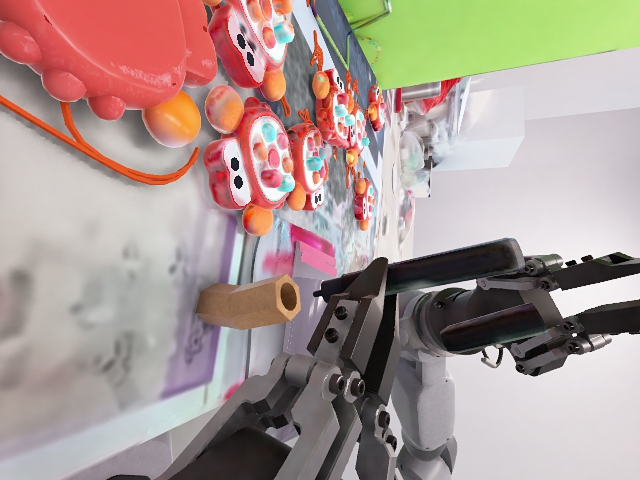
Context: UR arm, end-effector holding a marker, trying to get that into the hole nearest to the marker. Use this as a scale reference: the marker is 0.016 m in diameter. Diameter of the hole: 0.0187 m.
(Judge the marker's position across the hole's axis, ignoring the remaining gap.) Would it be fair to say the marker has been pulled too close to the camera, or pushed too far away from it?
pulled

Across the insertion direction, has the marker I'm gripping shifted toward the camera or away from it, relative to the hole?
It has shifted toward the camera.

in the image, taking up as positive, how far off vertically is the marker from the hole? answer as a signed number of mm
-2 mm
